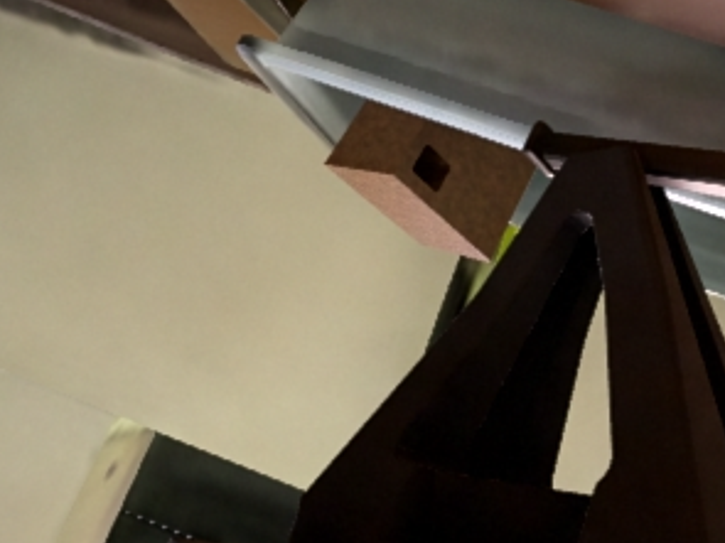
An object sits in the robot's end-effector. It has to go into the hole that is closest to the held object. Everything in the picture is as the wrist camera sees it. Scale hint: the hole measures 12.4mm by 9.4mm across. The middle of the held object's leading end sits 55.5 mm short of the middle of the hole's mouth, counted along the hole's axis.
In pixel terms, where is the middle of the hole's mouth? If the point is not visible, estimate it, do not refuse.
(432, 168)
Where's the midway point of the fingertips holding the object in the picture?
(612, 160)
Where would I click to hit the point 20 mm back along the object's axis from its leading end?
(615, 158)
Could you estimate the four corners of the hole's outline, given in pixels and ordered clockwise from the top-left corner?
(427, 142), (452, 167), (436, 193), (410, 169)
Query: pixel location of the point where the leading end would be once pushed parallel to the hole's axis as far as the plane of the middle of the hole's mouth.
(383, 133)
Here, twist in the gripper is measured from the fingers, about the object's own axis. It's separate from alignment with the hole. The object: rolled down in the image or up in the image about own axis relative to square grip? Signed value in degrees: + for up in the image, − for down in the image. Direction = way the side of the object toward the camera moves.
6
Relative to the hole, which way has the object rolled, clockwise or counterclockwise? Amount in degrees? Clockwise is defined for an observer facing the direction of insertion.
1 degree counterclockwise
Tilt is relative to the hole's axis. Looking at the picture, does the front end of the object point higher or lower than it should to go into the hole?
higher
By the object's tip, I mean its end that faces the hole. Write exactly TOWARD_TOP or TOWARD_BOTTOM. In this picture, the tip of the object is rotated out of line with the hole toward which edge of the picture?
TOWARD_TOP
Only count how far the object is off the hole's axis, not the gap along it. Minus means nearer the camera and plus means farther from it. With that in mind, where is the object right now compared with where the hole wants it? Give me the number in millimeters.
-19 mm
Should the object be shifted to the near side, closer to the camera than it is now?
No
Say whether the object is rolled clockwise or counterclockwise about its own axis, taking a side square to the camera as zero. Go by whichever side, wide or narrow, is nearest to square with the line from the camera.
clockwise
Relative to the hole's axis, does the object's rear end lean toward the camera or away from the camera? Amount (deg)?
2 degrees toward
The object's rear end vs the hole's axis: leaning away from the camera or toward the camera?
toward
